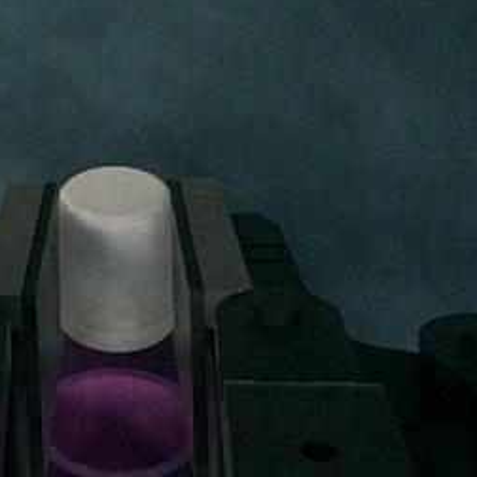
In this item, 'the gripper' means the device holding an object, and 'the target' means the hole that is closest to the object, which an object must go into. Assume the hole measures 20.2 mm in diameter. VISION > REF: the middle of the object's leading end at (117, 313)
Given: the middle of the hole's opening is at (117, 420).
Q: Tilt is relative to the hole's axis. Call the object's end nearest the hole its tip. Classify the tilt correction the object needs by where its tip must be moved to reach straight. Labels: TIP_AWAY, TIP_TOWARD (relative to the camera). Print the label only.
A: TIP_TOWARD

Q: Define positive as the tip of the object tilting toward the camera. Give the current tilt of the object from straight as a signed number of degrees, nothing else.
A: -5

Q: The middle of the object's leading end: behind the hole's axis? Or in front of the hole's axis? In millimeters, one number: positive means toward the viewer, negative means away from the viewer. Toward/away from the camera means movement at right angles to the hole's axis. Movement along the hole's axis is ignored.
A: -3.5

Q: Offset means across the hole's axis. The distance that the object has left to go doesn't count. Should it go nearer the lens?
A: Yes

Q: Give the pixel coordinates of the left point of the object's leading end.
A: (57, 312)

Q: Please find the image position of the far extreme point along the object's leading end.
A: (116, 277)

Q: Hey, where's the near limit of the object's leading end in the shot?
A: (117, 352)

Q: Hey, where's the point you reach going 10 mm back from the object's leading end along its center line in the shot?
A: (116, 249)

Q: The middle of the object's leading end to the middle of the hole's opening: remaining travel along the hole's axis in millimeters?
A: 13.9 mm

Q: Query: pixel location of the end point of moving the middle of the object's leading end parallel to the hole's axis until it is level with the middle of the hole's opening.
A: (117, 404)

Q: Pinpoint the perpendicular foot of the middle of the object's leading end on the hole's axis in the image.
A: (116, 327)

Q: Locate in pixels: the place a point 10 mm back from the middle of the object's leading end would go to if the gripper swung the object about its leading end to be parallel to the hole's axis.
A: (116, 245)
